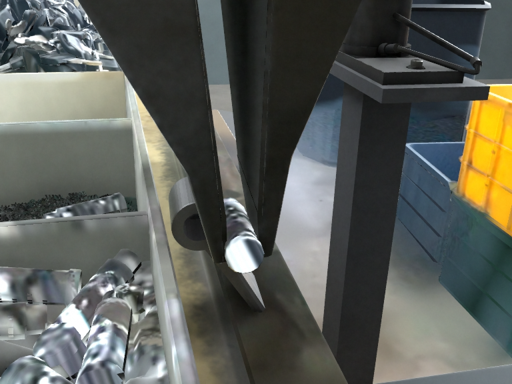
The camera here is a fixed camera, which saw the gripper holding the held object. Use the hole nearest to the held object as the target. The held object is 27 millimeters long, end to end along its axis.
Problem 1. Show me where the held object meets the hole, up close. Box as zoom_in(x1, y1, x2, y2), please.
zoom_in(150, 130, 300, 280)
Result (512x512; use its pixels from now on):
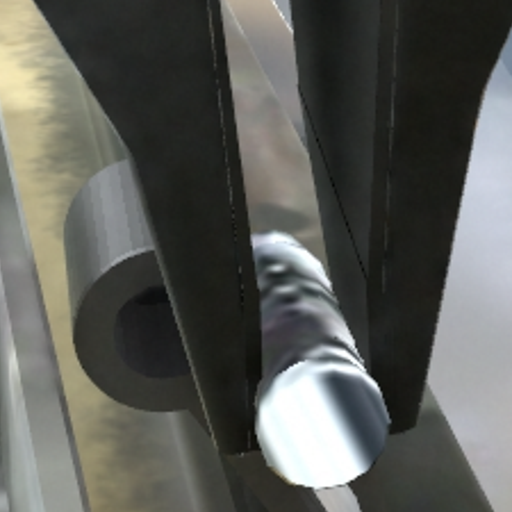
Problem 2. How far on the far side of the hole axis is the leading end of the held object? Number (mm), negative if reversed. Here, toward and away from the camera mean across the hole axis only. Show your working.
Leading end at (267, 265), hole at (166, 331)
Gap along the axis ≈ 4.6 mm
Pushed straight in, it lands at (259, 241)
Its miss has a component of 65.0 px closer to the camera
Scale that way ≈ 11.09 px/mm
Offset = 65.0 / 11.09 = 5.9 mm
Final answer: -5.9
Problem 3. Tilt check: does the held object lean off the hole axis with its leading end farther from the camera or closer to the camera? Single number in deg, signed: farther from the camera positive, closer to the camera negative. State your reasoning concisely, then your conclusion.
Leading end at (267, 265)
20 mm back along its center line: (308, 384)
If it were straight, that would be at (306, 386)
The difference has a component of 1.8 px closer to the camera
At about 12.66 px/mm, that's 1.8 / 12.66 = 0.1 mm
Its back end leans asin(0.1 / 20) = 0° that way
Final answer: 0
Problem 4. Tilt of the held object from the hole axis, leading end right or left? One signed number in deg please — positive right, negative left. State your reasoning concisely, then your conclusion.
Leading end at (267, 265)
20 mm back along its center line: (308, 384)
If it were straight, that would be at (306, 386)
The difference has a component of 2.9 px right
At about 14.55 px/mm, that's 2.9 / 14.55 = 0.2 mm
Its back end leans asin(0.2 / 20) = 1° that way, so its leading end points left
Final answer: -1
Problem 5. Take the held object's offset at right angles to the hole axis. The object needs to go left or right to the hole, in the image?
Left
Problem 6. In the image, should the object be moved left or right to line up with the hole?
Left
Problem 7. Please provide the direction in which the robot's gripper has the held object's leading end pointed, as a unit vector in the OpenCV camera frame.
[-0.19, -0.38, 0.90]
